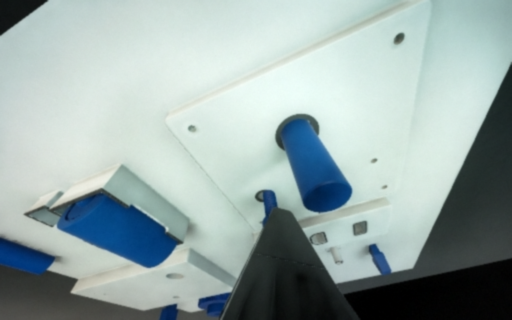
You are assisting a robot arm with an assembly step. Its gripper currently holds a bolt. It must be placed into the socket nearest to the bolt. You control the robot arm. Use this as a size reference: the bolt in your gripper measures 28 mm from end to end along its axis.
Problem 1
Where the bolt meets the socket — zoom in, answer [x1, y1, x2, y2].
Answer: [230, 150, 330, 250]
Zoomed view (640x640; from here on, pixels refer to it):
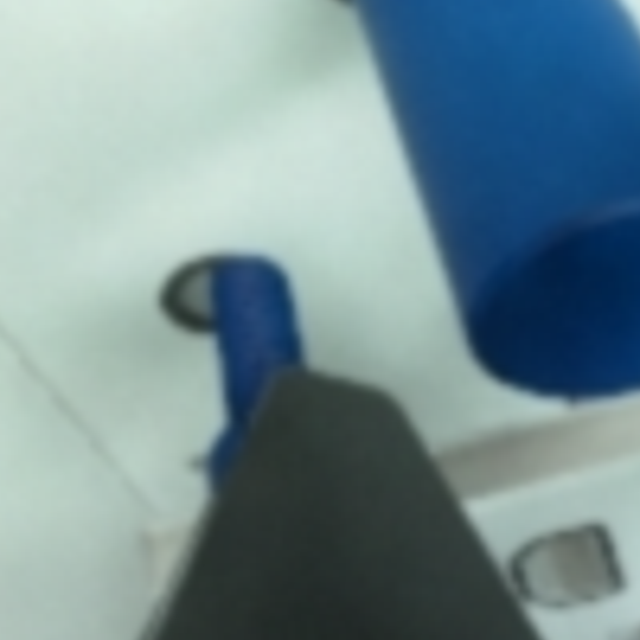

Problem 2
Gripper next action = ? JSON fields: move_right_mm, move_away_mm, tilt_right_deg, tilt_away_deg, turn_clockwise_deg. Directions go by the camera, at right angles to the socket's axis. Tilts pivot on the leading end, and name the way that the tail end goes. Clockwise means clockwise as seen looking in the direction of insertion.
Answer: {"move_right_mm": -3.0, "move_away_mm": 2.3, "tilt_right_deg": 0, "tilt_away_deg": 3, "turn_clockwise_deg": 0}

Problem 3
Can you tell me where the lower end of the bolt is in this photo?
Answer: [249, 282]

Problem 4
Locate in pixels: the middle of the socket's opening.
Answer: [222, 295]

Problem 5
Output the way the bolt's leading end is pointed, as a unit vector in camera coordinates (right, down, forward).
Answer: [-0.06, -0.58, 0.81]

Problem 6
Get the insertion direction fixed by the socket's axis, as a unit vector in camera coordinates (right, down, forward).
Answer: [-0.07, -0.63, 0.78]

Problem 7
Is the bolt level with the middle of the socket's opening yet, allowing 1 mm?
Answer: yes

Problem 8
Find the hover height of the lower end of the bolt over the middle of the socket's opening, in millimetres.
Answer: 0.7 mm

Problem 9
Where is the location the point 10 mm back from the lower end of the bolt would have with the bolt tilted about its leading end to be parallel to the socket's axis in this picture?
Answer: [262, 364]

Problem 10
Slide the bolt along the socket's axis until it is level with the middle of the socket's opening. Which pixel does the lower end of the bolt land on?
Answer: [248, 277]
